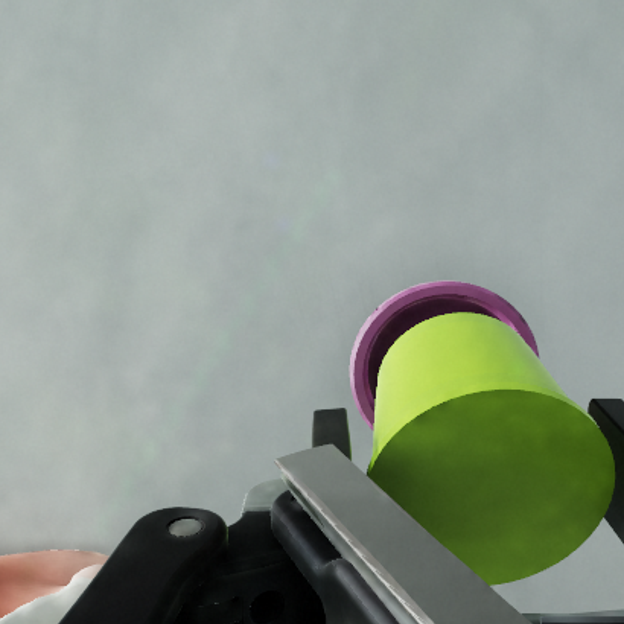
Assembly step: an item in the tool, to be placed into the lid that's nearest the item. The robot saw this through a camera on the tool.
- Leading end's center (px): (455, 378)
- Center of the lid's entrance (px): (446, 372)
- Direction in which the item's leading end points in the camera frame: [-0.08, -0.43, 0.90]
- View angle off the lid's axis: 14 degrees
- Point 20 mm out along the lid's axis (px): (460, 385)
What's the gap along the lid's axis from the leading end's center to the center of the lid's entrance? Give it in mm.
Can't tell exactly when looking along the axis: probably 1 to 22 mm. A look from the side would help.
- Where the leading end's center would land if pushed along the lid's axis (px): (442, 366)
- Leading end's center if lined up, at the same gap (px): (459, 384)
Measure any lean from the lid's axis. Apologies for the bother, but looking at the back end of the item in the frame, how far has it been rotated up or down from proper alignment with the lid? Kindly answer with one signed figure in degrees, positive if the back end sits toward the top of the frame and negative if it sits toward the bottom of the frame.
-17°
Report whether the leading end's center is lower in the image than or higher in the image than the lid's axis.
Higher
